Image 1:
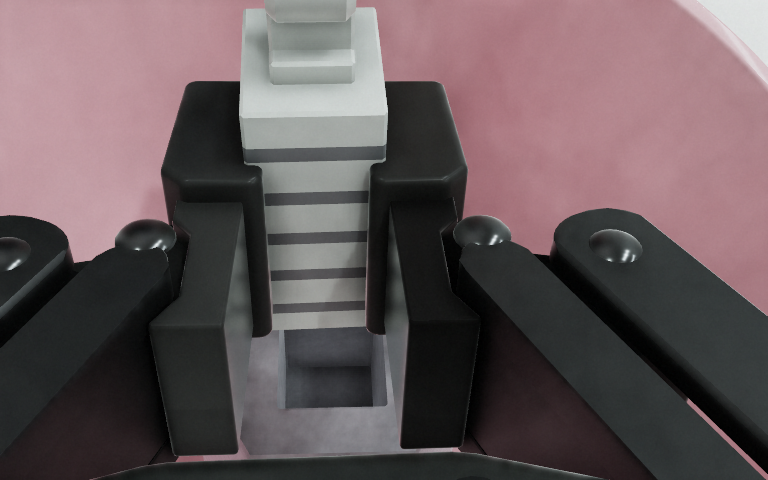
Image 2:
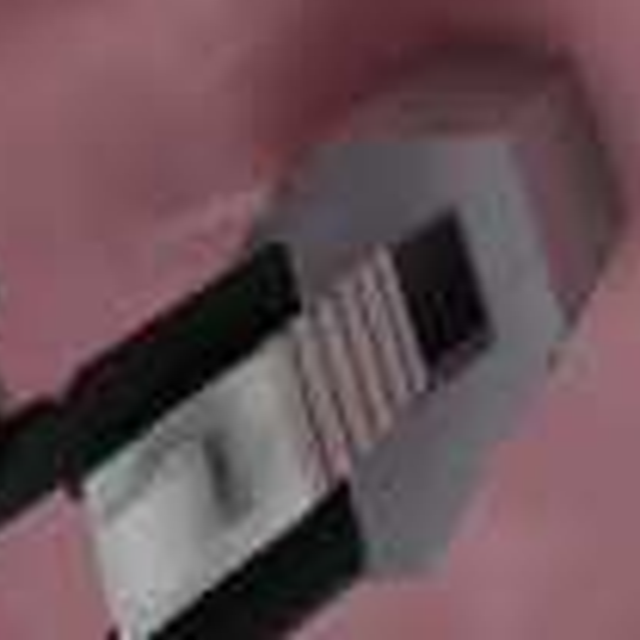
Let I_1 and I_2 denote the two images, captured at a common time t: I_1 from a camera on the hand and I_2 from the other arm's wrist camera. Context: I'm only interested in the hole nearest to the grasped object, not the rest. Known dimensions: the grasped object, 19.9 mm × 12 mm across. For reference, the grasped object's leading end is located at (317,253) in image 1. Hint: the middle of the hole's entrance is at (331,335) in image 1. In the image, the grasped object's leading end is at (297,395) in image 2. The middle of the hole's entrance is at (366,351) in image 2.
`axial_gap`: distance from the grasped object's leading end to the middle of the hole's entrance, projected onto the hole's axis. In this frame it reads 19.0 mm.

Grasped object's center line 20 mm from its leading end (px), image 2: (228,463)
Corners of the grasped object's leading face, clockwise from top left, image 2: (162,408), (387,245), (429,383), (200,558)
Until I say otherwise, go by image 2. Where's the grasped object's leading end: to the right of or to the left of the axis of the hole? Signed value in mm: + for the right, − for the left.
-2.9
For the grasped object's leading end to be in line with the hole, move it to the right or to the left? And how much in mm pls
2.9 mm right
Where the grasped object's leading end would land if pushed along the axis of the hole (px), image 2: (336,349)
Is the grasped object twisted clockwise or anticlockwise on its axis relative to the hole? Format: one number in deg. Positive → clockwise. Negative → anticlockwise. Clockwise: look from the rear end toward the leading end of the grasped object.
-1
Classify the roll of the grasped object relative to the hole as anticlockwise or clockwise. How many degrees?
1° anticlockwise
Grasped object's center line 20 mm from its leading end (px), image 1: (313,124)
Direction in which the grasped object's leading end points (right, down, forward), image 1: [-0.05, 0.61, 0.79]
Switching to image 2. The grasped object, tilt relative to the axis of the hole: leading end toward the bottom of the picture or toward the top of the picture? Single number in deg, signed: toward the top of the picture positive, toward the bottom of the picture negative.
1
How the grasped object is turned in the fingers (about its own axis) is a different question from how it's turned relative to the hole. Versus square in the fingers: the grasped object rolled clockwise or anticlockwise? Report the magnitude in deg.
1° anticlockwise
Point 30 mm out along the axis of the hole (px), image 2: (305,428)
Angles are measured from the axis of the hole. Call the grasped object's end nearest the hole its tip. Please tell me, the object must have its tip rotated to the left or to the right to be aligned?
To the left.
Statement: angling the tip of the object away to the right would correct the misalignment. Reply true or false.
false
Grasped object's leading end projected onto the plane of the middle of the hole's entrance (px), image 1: (317,350)
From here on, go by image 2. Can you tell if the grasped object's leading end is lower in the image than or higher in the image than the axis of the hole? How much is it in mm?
0.3 mm higher
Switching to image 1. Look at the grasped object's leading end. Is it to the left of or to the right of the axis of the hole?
Left
